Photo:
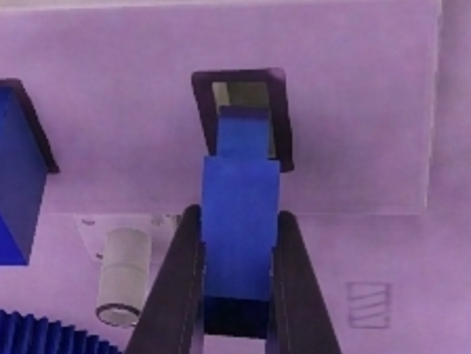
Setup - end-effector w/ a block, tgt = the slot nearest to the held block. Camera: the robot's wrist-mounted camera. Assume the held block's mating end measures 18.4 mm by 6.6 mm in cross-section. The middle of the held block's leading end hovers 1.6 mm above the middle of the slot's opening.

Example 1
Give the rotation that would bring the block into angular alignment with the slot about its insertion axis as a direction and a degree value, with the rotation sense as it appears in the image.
anticlockwise 7 deg
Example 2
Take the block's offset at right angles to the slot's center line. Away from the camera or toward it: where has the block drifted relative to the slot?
Away from it
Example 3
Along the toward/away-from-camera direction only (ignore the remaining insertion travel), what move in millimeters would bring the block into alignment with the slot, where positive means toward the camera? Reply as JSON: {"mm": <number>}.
{"mm": 3.6}
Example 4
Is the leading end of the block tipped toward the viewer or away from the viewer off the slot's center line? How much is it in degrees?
Away, 4°
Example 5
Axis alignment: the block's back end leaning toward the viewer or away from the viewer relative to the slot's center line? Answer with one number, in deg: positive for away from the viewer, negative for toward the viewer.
-4
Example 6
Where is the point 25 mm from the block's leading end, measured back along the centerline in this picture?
(234, 310)
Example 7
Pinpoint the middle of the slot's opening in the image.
(245, 124)
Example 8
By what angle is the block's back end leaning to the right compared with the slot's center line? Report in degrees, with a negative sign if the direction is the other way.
0
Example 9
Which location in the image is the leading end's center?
(242, 148)
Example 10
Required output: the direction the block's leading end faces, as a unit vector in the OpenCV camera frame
[0.12, -0.72, 0.68]
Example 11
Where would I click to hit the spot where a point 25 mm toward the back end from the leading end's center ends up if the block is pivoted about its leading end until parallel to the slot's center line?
(234, 316)
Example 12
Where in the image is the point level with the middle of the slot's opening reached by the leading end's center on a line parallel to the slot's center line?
(243, 139)
